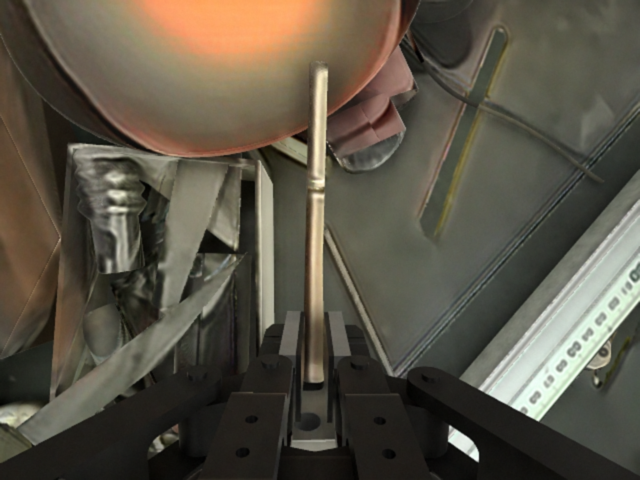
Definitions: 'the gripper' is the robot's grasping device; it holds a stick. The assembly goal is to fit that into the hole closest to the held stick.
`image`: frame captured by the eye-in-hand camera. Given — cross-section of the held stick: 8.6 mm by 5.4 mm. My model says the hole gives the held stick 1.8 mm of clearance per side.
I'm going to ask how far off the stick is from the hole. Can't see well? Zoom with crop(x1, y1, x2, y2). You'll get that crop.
crop(240, 320, 360, 440)
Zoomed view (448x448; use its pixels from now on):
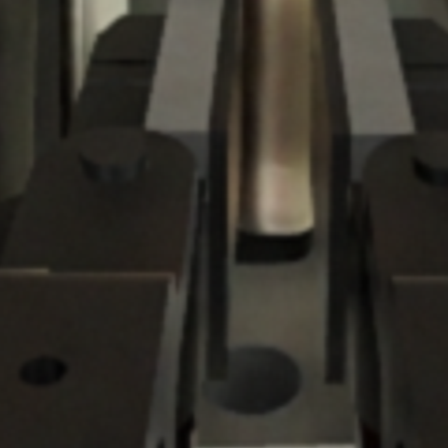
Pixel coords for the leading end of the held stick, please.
(274, 222)
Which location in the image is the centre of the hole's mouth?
(256, 237)
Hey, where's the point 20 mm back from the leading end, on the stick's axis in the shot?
(276, 47)
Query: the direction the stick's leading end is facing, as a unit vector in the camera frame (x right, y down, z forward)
[-0.02, 0.97, 0.24]
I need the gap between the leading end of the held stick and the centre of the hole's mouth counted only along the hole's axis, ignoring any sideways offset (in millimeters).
3.2 mm
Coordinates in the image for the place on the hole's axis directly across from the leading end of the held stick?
(255, 211)
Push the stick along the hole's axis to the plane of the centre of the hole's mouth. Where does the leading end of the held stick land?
(274, 248)
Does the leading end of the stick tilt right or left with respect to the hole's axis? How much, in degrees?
left, 1.5 deg
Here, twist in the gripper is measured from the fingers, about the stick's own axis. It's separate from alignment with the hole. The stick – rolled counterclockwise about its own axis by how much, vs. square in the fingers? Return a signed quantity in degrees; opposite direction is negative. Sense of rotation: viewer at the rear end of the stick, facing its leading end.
0.9
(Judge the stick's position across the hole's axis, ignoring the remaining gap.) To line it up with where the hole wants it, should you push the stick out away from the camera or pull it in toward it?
Push out
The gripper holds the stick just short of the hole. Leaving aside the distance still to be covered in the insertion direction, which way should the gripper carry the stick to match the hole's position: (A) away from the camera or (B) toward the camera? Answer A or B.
A
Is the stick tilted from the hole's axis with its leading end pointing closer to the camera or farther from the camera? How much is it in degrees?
closer, 2.4 deg
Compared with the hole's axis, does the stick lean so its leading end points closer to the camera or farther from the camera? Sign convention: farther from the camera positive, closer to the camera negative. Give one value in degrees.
-2.4
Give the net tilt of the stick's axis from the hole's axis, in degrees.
2.8 deg
